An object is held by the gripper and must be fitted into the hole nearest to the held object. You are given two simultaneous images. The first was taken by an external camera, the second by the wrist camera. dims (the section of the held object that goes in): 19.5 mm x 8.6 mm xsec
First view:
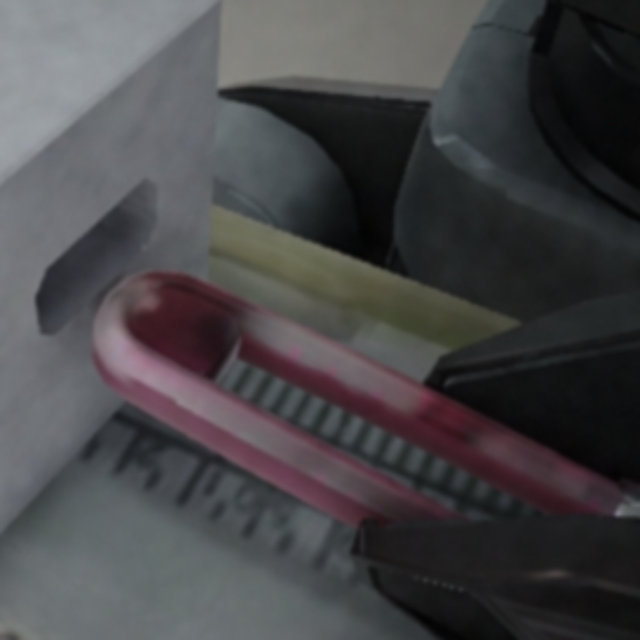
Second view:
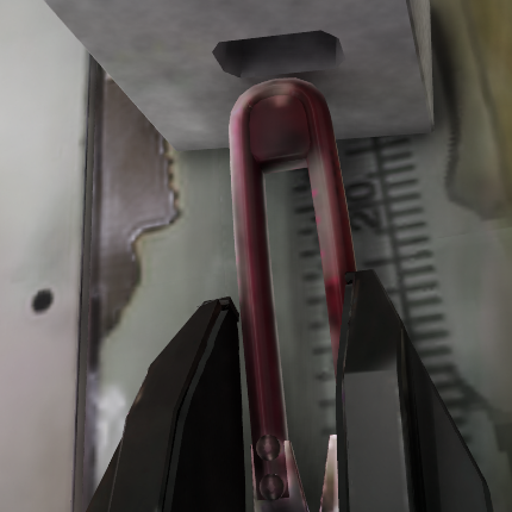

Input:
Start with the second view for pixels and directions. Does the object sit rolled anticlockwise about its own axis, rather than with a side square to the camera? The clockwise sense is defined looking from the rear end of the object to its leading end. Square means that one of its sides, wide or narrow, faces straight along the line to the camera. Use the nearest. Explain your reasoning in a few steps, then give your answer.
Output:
Across its leading end, its midline runs from x=247, y=89 to x=306, y=79
Square to the camera, that would run from x=247, y=87 to x=306, y=81
So it's rolled about 7° anticlockwise
=> Yes

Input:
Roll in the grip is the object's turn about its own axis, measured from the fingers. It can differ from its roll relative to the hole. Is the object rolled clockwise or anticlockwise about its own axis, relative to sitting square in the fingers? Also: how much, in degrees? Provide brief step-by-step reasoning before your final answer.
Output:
Across its leading end, its midline runs from x=247, y=89 to x=306, y=79
Square in the fingers, that would run from x=248, y=90 to x=306, y=77
So it's rolled about 6° clockwise
=> Clockwise, 6°

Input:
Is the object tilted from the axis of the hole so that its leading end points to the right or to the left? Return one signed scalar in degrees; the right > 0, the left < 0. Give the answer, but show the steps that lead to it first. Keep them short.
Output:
Leading end at x=277, y=84
50 mm back along its center line: x=304, y=356
If it were straight, that would be at x=259, y=353
The difference has a component of 45.7 px to the right
At about 6.18 px/mm, that's 45.7 / 6.18 = 7.4 mm
Its rear end leans asin(7.4 / 50) = 9° that way, so its leading end points to the left
=> -9

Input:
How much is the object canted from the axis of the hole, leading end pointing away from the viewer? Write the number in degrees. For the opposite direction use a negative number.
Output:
-3

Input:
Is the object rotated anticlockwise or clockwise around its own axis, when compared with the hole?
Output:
Clockwise

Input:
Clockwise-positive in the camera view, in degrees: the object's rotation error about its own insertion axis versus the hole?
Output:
5°

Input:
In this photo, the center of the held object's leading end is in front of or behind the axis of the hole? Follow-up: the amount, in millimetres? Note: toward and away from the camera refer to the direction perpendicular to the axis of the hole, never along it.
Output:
Behind, 6.3 mm

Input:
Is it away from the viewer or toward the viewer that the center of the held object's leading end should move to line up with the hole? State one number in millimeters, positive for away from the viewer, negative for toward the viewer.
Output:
-6.3
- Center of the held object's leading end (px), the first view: x=106, y=306
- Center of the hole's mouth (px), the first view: x=99, y=256
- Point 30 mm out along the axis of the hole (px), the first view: x=309, y=377
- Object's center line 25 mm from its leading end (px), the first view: x=286, y=400
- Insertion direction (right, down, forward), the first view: [-0.78, -0.46, 0.42]
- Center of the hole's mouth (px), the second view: x=278, y=55
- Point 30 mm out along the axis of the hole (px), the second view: x=268, y=209
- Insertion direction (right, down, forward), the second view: [0.07, -0.91, 0.41]
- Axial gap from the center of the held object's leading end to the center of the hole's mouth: 2.3 mm
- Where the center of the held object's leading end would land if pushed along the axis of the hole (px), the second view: x=277, y=73
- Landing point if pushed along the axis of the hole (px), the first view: x=92, y=298

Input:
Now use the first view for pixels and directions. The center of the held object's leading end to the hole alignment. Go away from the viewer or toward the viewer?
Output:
Toward

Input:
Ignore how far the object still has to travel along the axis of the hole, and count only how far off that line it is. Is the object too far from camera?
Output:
Yes
